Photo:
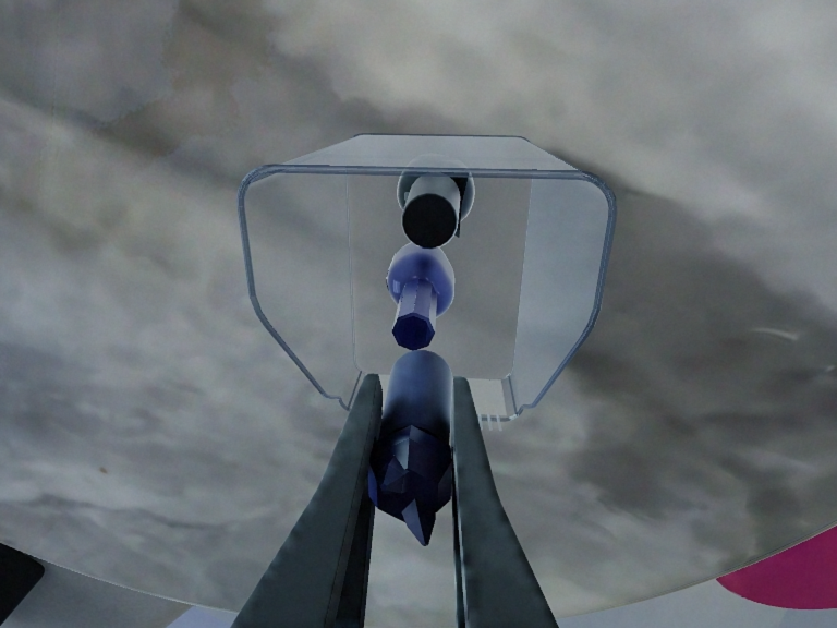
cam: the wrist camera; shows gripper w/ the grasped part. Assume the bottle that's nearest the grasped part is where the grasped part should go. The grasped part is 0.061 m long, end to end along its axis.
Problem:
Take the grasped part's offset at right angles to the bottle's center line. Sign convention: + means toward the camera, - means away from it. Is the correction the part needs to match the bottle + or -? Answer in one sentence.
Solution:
The correction is +.
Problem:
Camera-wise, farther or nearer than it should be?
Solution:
Farther
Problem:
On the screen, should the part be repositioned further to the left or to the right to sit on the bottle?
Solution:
It should be repositioned further to the left.
